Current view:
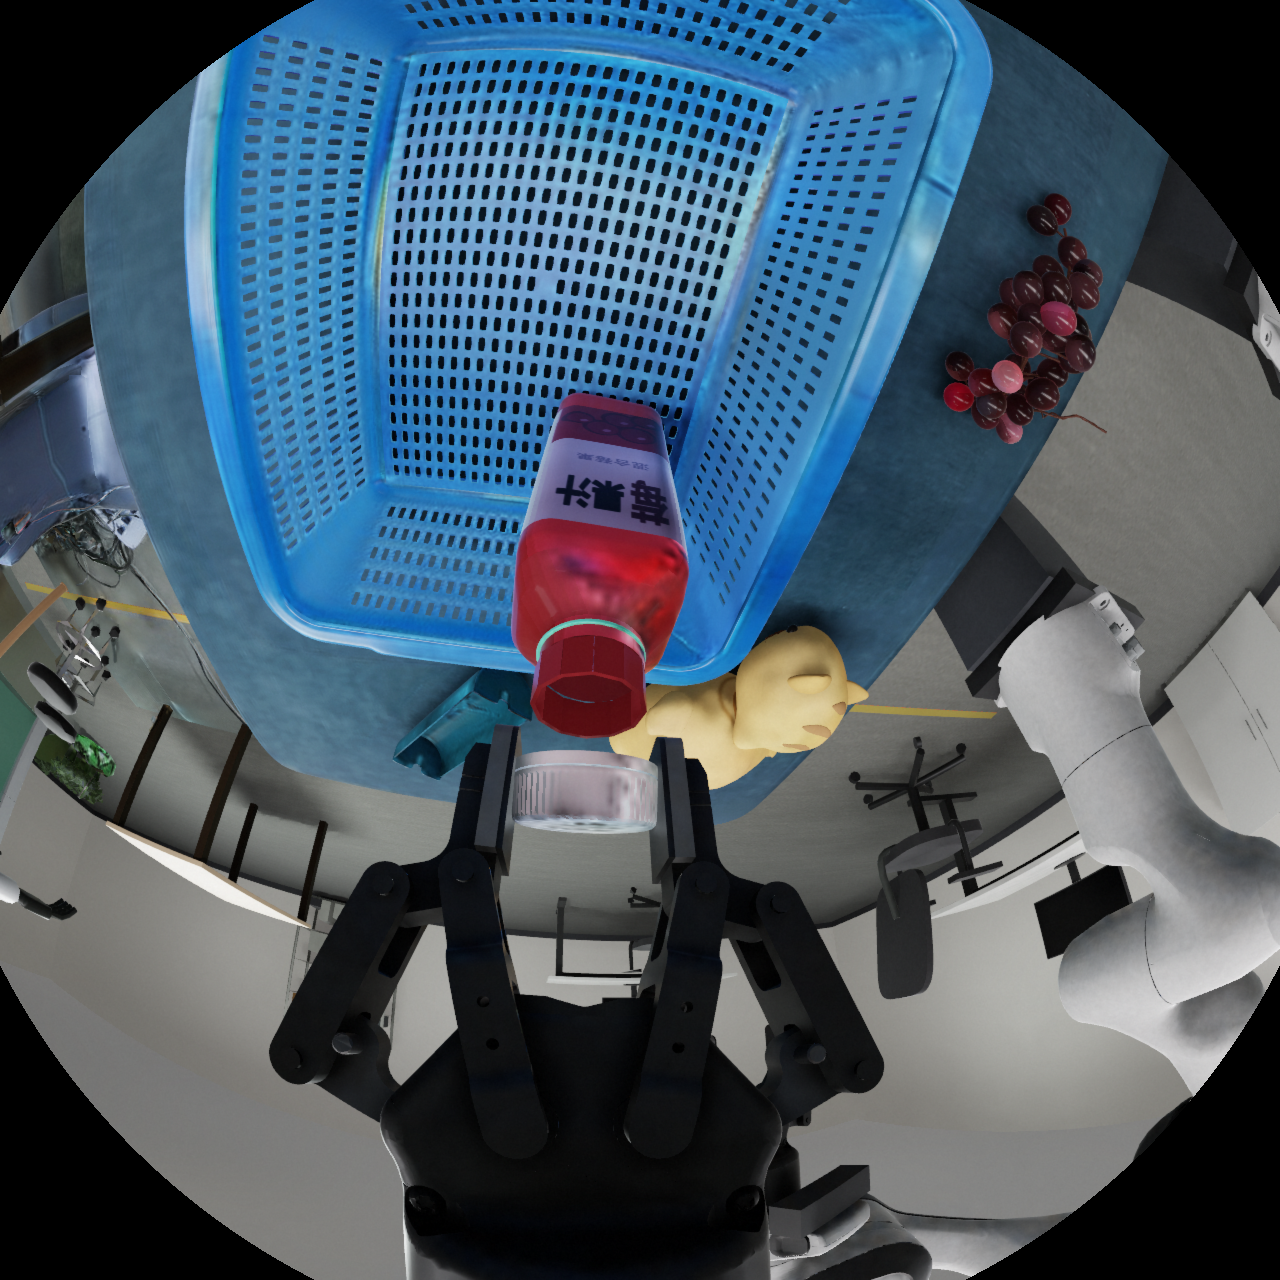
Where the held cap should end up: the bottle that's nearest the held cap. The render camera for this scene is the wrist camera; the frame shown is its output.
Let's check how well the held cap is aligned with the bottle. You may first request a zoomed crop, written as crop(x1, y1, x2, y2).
crop(470, 620, 690, 840)
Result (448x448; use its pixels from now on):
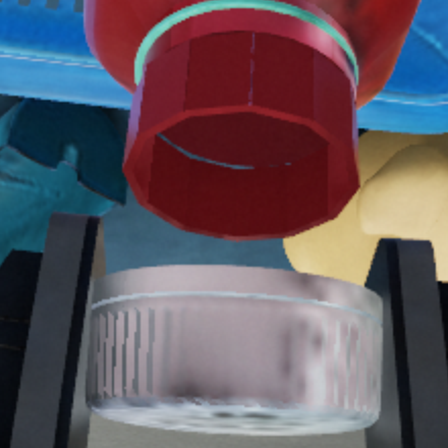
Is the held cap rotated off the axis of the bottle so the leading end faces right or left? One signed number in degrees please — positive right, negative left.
0
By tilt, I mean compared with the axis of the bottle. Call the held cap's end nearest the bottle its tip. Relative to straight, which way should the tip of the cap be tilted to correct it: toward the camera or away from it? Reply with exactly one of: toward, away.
away
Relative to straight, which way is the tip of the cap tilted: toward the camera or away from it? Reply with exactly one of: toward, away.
toward
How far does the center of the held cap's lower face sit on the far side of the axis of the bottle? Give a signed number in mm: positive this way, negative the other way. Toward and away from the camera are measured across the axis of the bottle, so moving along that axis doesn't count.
4.1
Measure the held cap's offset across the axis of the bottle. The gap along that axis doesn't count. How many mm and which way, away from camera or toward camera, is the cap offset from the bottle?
4.1 mm away from the camera.
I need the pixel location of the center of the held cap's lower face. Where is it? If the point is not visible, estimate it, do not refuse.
(236, 301)
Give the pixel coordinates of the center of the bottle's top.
(241, 179)
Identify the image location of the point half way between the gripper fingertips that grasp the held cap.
(236, 294)
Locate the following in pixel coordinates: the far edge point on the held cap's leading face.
(235, 328)
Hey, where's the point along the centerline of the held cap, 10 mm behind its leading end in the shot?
(233, 373)
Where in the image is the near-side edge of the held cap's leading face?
(237, 265)
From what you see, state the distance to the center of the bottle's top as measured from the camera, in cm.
14.5 cm
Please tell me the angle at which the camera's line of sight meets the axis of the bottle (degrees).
55
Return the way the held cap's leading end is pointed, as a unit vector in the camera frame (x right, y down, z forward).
[0.01, -0.89, 0.46]
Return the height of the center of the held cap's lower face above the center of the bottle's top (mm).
17.7
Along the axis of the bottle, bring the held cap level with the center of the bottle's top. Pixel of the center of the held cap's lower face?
(240, 195)
